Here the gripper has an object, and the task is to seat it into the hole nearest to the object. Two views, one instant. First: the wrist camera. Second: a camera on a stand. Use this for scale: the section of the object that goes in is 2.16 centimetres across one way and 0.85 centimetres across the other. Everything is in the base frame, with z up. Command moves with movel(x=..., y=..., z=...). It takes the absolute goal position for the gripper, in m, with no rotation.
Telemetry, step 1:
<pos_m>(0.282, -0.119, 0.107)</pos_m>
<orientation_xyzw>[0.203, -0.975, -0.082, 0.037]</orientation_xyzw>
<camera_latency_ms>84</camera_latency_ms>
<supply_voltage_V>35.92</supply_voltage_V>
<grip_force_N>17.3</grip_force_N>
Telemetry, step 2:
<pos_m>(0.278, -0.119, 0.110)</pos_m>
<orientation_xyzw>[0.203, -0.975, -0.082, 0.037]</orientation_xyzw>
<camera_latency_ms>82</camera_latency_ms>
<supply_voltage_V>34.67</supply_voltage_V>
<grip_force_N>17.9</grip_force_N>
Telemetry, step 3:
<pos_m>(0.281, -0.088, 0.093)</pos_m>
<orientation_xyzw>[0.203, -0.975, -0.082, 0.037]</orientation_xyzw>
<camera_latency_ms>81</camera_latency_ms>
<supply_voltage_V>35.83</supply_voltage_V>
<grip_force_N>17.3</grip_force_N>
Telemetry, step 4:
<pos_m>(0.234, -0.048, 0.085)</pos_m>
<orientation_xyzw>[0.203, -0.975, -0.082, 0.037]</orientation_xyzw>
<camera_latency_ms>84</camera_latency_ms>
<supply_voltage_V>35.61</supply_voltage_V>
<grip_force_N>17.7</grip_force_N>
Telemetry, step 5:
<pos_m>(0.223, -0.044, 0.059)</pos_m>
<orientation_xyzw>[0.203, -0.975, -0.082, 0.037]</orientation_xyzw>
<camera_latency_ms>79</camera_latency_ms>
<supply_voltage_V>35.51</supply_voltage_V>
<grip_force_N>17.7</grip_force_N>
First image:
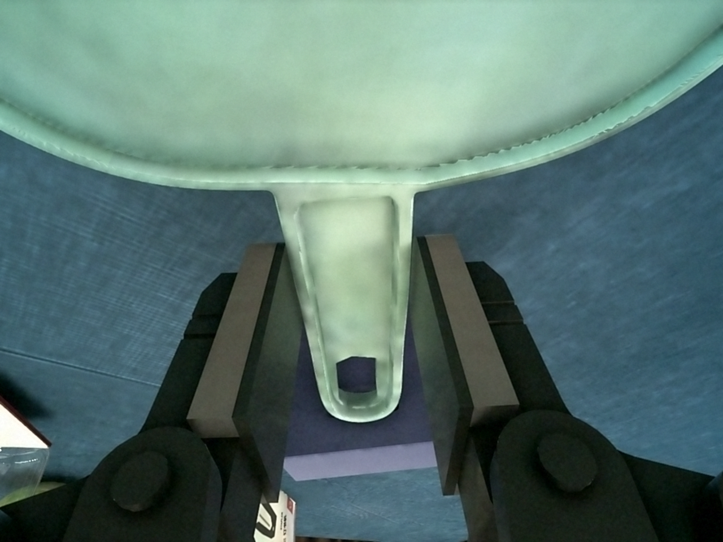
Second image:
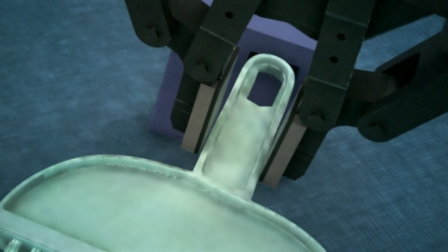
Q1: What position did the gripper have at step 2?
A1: (0.278, -0.119, 0.110)
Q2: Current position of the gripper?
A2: (0.223, -0.044, 0.059)
